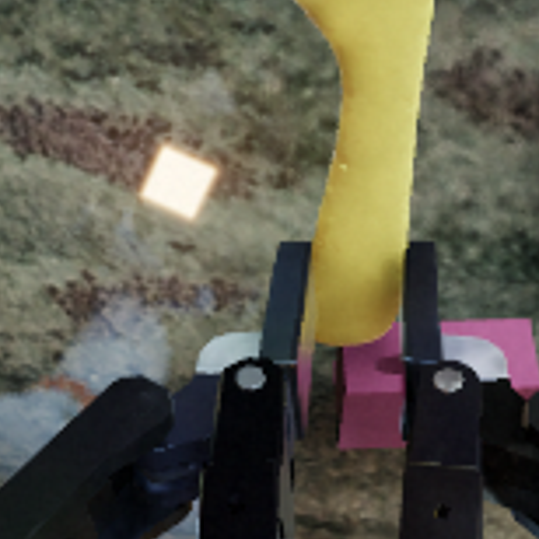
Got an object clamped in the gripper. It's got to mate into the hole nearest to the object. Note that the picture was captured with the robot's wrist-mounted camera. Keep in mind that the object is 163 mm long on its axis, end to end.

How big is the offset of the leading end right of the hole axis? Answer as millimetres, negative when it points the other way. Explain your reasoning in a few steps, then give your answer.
Leading end at (346, 342), hole at (422, 363)
Gap along the axis ≈ 3.4 mm
Pushed straight in, it lands at (345, 349)
Its miss has a component of 78.2 px left
Scale that way ≈ 4.07 px/mm
Offset = 78.2 / 4.07 = 19.2 mm
Final answer: -19.2
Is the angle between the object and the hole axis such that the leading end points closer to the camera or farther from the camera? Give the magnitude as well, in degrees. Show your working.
Leading end at (346, 342)
50 mm back along its center line: (355, 222)
If it were straight, that would be at (359, 216)
The difference has a component of 6.8 px closer to the camera
At about 4.08 px/mm, that's 6.8 / 4.08 = 1.7 mm
Its rear end leans asin(1.7 / 50) = 2° that way, so its leading end points farther from the camera
Final answer: Farther, 2°
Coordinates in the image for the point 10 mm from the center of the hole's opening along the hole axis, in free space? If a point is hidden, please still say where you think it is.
(427, 344)
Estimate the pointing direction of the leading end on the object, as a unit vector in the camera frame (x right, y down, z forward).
[0.01, 0.42, 0.91]
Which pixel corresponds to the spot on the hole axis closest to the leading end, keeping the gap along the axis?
(424, 357)
